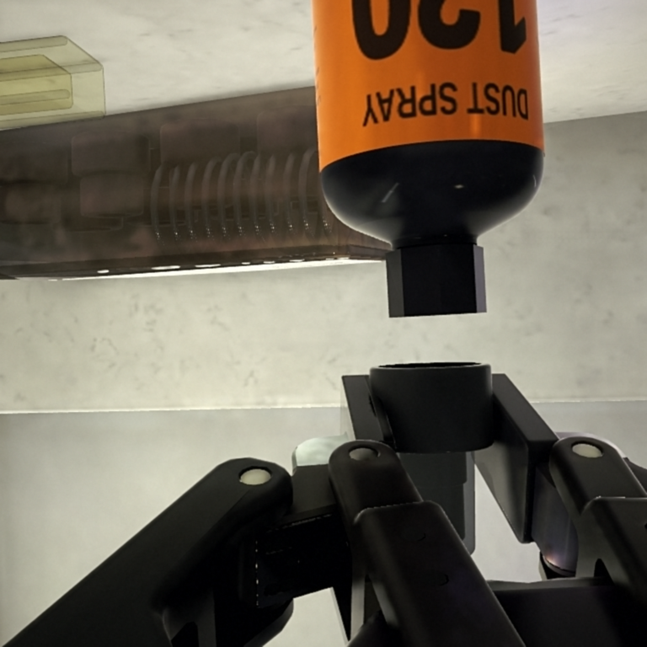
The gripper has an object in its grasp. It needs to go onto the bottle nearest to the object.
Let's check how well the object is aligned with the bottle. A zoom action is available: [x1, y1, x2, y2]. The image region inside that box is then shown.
[280, 260, 550, 530]
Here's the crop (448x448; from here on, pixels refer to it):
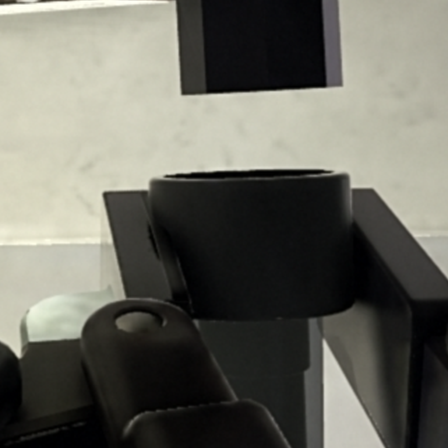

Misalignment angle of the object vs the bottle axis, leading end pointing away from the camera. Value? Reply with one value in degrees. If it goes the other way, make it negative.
1.3

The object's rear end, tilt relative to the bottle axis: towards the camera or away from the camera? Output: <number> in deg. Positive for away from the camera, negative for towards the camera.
-1.3

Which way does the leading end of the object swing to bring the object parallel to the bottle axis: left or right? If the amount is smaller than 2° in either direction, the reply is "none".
none

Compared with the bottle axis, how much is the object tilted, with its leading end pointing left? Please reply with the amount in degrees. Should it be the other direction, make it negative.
-0.9
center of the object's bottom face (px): (248, 173)
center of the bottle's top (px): (260, 91)
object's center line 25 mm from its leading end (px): (255, 367)
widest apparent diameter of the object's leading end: 202 px
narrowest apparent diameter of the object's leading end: 10 px
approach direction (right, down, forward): [-0.06, -1.00, -0.01]
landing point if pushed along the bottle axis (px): (243, 92)
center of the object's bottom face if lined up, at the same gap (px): (265, 173)
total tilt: 1.6°
